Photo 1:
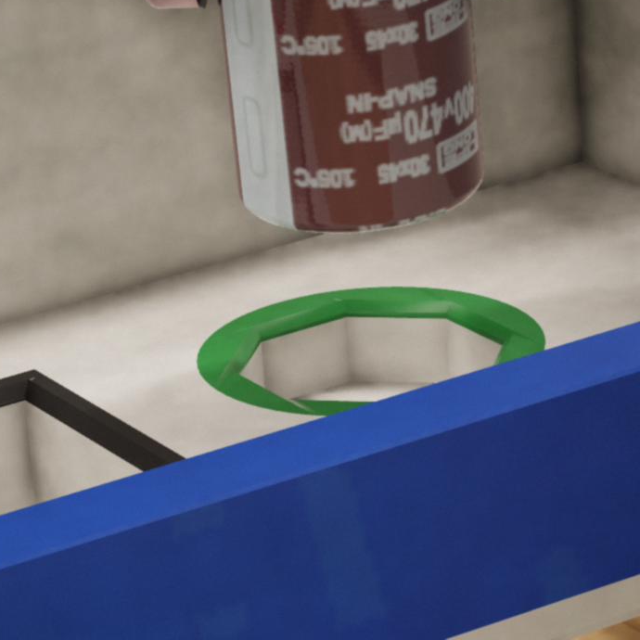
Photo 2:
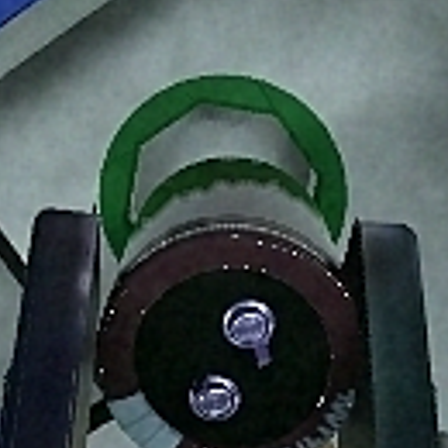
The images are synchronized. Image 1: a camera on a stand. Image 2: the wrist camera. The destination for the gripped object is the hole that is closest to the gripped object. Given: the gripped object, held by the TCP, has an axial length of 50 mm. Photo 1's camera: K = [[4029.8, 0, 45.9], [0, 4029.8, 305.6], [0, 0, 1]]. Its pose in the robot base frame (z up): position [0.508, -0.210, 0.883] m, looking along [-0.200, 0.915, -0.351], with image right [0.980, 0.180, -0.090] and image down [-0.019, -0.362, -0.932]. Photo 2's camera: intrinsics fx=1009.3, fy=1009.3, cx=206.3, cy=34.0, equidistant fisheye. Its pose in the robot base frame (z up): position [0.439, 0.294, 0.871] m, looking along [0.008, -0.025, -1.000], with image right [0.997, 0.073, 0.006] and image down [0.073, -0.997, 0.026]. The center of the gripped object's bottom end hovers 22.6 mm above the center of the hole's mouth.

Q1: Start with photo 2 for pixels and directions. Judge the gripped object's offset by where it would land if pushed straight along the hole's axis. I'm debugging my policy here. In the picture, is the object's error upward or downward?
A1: Downward
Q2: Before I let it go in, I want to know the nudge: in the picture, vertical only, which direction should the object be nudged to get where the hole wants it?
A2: Up
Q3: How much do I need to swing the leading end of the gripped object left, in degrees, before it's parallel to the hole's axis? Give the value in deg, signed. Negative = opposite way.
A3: 1
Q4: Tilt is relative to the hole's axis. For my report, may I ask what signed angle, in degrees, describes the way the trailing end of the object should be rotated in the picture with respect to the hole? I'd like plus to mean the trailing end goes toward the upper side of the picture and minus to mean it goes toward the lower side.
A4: +2°
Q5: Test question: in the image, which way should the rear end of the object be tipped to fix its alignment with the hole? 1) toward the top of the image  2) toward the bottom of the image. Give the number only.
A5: 1
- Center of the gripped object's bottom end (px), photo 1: (362, 190)
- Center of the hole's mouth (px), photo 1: (369, 349)
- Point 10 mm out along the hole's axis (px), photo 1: (364, 275)
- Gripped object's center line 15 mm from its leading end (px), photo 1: (351, 76)
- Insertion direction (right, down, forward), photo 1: [0.09, 0.93, 0.35]
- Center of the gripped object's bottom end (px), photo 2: (229, 250)
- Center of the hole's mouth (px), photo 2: (222, 198)
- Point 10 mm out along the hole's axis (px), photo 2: (224, 209)
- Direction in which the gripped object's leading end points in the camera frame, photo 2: [0.02, -0.06, 1.00]
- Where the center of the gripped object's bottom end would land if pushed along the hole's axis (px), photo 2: (226, 220)
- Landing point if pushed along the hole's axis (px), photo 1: (373, 360)
